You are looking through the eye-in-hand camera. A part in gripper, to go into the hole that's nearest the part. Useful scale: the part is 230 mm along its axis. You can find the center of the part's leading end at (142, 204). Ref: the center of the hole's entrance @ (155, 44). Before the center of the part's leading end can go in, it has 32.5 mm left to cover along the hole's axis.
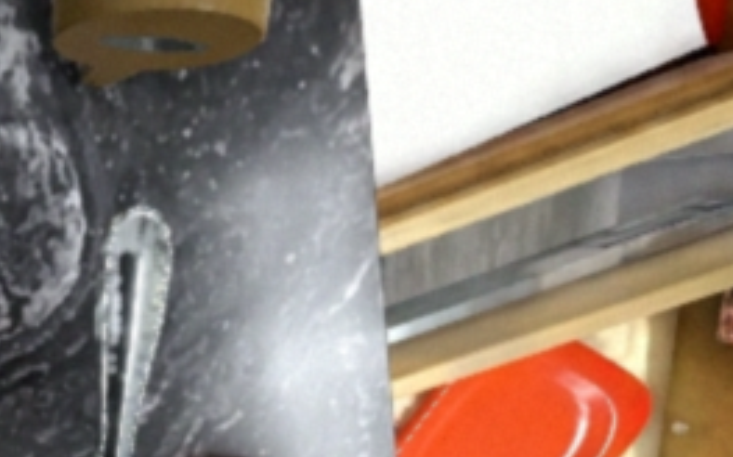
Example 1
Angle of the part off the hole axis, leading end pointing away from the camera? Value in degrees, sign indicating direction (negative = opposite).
4
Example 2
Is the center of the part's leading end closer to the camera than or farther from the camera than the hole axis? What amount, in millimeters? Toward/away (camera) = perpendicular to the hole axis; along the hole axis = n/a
2.5 mm farther
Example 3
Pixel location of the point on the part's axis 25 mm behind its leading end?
(131, 307)
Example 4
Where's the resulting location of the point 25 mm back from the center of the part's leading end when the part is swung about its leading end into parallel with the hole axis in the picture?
(133, 306)
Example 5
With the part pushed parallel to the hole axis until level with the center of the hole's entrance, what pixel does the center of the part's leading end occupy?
(156, 47)
